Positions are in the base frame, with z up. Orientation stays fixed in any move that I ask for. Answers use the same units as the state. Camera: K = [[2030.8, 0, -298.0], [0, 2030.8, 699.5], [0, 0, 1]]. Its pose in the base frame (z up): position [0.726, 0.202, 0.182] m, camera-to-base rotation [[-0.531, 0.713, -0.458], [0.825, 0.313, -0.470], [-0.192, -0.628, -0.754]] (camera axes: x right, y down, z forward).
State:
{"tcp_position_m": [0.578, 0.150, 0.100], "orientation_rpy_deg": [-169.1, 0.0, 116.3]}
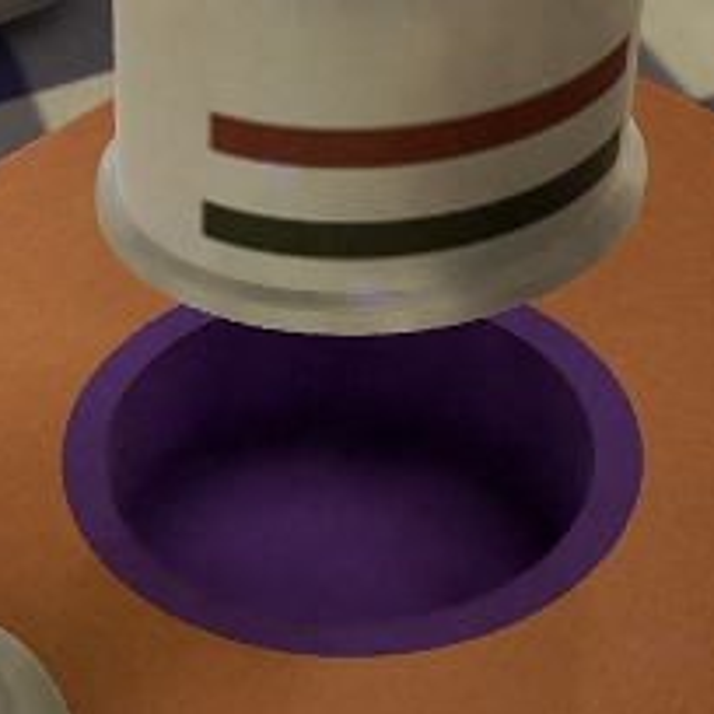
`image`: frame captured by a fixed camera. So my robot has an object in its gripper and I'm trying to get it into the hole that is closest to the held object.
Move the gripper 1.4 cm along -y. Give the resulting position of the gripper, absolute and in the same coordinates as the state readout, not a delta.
[0.578, 0.136, 0.100]
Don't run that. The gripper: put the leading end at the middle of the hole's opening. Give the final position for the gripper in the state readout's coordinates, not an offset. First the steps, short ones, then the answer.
Now at [0.578, 0.150, 0.100]
Move by [0.000, 0.000, -0.031]
x: 0.578 + 0.000 = 0.578
y: 0.150 + 0.000 = 0.150
z: 0.100 - 0.031 = 0.069
So: [0.578, 0.150, 0.069]
